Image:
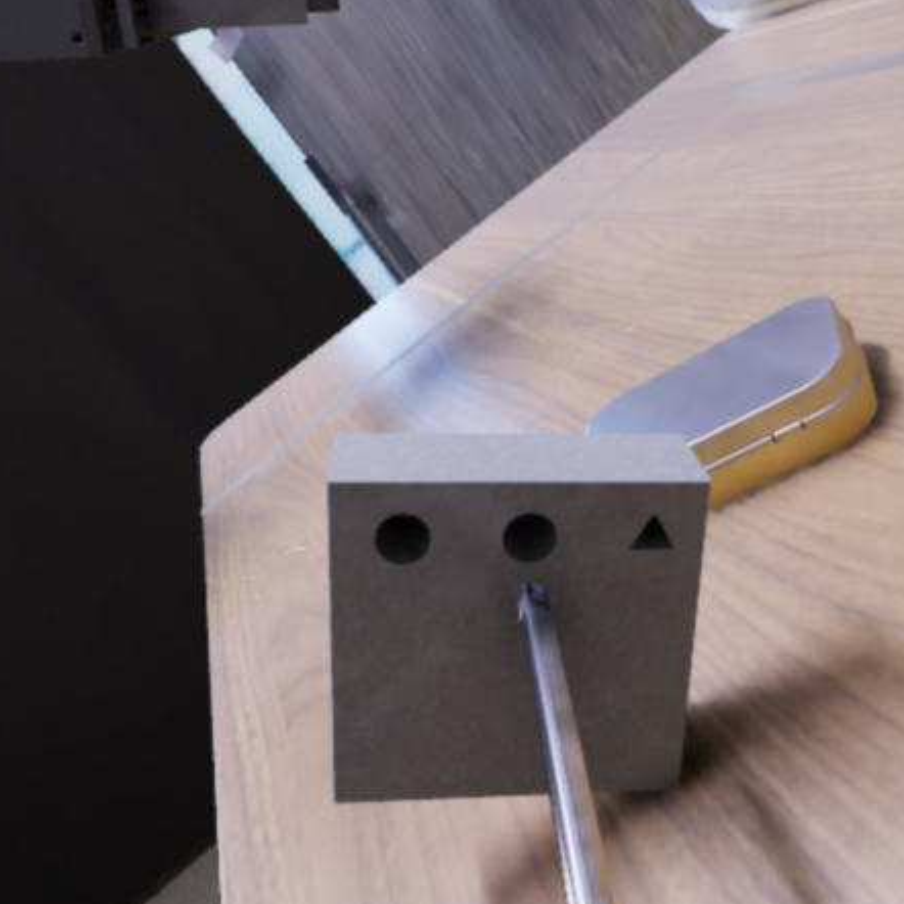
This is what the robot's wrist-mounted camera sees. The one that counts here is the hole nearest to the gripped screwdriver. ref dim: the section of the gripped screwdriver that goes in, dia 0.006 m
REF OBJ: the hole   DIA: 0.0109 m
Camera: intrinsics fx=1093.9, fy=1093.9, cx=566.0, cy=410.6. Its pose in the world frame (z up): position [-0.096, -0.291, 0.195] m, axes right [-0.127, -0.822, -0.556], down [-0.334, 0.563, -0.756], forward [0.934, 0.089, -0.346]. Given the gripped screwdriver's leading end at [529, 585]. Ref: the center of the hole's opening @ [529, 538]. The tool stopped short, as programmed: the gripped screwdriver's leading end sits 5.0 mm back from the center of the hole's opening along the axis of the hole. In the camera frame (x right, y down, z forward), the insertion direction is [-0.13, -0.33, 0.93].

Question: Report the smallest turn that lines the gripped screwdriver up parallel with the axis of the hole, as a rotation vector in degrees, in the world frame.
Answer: [0, -1, 0]

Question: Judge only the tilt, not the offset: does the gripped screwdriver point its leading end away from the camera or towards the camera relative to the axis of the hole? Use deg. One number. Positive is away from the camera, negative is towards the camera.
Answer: 1

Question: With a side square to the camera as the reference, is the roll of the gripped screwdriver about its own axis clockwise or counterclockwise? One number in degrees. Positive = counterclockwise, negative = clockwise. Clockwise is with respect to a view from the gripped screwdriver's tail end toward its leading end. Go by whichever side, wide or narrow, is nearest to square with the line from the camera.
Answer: -23

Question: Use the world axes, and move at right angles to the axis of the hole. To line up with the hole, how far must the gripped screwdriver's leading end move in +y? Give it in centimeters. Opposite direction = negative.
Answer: -0.48

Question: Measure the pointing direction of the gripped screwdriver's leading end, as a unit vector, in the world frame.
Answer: [1.00, 0.00, -0.01]

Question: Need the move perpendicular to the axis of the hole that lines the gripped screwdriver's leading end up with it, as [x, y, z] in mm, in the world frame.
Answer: [0.0, -4.8, 6.2]

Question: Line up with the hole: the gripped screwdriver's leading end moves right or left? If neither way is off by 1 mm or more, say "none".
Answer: right

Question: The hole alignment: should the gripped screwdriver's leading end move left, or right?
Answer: right

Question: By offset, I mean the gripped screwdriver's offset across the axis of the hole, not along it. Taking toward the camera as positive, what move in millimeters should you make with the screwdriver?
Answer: 7.7 mm

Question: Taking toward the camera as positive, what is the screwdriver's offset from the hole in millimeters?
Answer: -7.7 mm
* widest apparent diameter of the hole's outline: 55 px
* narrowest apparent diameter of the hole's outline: 49 px
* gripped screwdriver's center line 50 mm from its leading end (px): [558, 738]
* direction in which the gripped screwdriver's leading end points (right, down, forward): [-0.12, -0.33, 0.94]
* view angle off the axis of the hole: 27°
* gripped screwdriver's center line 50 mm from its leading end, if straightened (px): [560, 740]
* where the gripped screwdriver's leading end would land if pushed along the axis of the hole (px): [527, 573]
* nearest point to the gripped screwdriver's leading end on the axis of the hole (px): [532, 549]
